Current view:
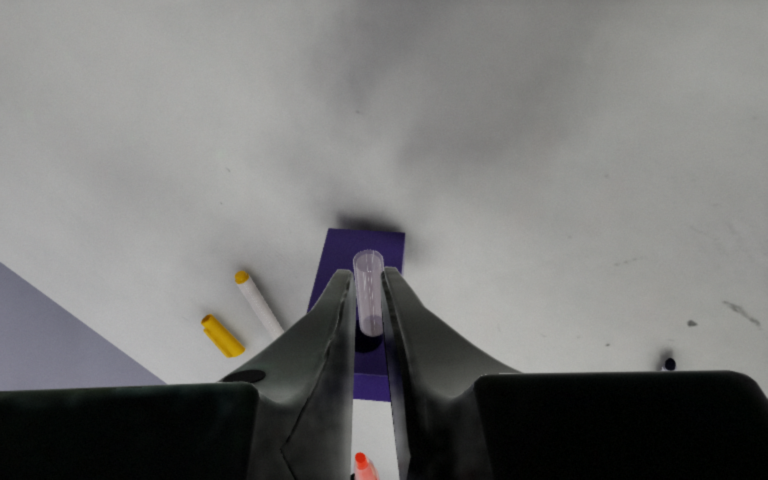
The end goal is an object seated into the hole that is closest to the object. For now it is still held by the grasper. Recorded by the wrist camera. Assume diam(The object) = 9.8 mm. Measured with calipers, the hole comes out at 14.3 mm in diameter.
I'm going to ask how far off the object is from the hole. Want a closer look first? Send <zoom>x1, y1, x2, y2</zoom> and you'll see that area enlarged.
<zoom>310, 250, 450, 390</zoom>
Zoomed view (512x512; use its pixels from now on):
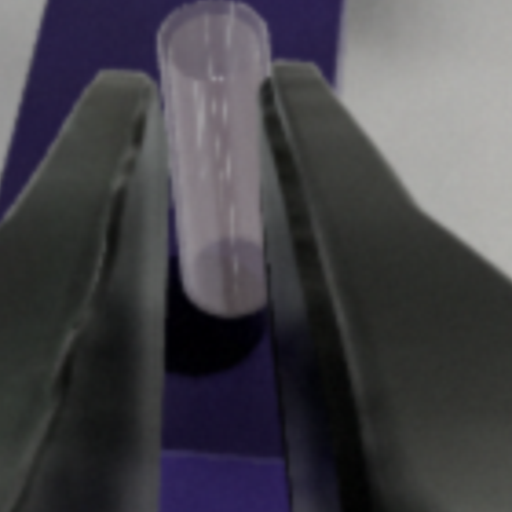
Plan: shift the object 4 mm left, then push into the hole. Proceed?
Yes. It's already straight, so go ahead.
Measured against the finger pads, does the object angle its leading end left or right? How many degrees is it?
right, 1 degree
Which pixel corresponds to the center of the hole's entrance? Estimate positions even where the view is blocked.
(197, 312)
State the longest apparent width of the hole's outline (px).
144 px
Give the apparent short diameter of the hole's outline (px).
123 px
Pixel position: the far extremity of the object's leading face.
(228, 232)
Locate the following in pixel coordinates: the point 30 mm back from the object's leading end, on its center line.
(215, 74)
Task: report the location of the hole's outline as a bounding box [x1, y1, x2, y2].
[125, 251, 269, 376]
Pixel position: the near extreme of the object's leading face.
(235, 316)
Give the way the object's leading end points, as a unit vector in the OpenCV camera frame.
[0.03, 0.70, 0.71]
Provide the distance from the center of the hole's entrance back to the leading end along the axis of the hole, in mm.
5 mm
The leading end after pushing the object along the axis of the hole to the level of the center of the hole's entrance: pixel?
(233, 303)
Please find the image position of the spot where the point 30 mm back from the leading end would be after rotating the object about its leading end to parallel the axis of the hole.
(220, 76)
